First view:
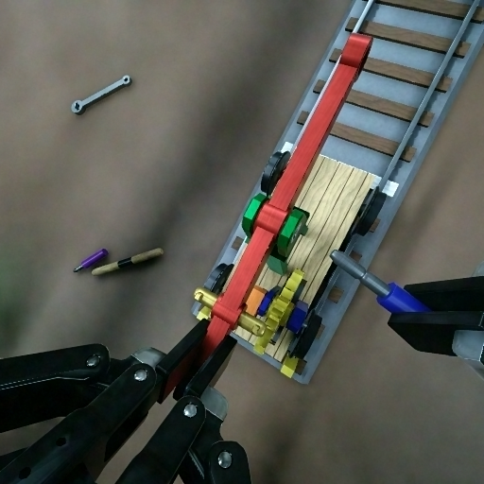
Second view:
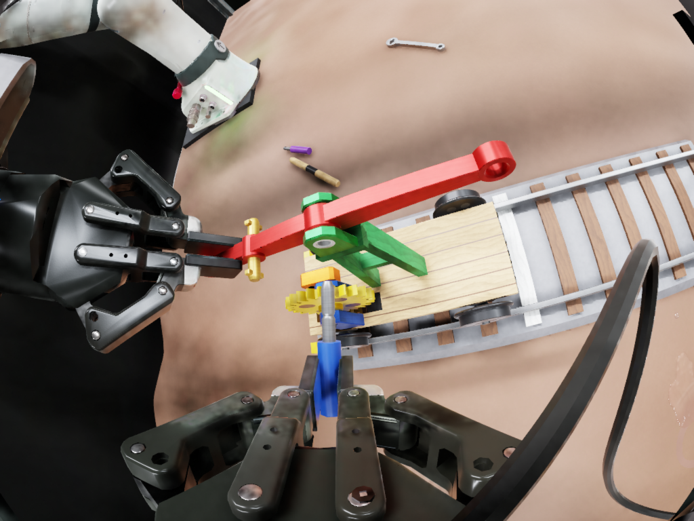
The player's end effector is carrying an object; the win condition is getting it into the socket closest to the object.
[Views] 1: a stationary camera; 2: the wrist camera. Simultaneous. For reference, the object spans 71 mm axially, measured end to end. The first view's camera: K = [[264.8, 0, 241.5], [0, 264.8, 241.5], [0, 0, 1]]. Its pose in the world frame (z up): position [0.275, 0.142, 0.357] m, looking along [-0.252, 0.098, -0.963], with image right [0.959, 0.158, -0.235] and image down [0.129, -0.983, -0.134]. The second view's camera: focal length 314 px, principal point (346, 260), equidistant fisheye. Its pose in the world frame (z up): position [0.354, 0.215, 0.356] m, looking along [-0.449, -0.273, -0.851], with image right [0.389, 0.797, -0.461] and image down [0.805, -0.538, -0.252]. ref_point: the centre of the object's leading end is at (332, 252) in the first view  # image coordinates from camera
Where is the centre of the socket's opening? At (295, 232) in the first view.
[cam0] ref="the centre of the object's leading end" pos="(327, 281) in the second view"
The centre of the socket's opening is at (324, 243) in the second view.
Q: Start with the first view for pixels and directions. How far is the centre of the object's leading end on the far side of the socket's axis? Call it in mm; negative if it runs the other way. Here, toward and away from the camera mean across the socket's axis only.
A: 1.4

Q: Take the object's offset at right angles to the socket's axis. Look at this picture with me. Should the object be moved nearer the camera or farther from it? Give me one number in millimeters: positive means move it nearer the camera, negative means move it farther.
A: +1.4 mm

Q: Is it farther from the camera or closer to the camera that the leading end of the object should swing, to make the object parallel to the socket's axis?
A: farther

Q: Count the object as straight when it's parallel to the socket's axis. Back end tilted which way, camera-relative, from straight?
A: Away from the camera.

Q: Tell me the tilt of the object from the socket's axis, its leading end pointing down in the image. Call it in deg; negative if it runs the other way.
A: -11

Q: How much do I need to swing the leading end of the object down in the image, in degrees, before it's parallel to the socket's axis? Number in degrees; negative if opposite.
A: 11
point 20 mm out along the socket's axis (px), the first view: (333, 250)
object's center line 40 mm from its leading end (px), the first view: (400, 303)
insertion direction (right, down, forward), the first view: [-0.86, -0.44, 0.26]
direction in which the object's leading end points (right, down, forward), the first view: [-0.79, -0.61, 0.10]
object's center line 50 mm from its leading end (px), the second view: (330, 375)
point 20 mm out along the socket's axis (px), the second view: (327, 279)
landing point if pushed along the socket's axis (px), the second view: (323, 245)
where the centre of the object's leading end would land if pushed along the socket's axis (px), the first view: (295, 235)

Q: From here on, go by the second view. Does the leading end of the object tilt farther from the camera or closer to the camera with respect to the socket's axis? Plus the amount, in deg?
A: closer, 13°

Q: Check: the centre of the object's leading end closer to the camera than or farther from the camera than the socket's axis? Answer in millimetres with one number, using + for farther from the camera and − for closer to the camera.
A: 1.9

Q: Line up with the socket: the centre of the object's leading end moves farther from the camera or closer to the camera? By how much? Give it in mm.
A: closer, 1.9 mm
